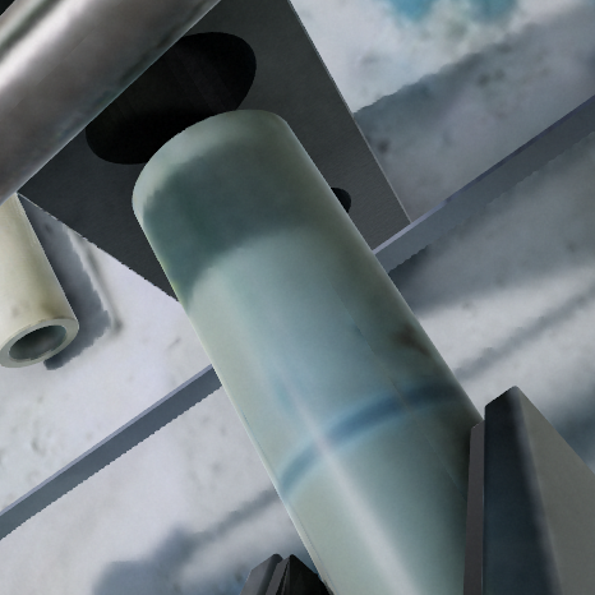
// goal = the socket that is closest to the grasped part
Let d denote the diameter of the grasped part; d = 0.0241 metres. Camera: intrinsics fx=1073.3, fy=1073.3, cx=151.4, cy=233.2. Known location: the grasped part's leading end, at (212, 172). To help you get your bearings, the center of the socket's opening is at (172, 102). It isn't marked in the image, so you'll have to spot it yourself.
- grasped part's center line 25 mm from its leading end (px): (296, 315)
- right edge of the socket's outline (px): (254, 52)
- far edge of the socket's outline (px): (196, 142)
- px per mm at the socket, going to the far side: 3.9
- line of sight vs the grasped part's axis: 55 degrees
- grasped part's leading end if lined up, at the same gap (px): (205, 156)
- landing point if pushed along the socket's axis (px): (180, 118)
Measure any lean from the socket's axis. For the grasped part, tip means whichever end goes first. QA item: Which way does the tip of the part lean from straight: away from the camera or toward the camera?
The tip leans 6° away from the camera.
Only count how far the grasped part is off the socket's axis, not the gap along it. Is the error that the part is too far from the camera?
Yes
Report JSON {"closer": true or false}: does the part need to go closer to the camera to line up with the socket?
{"closer": true}
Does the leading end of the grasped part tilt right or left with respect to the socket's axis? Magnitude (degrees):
0 degrees
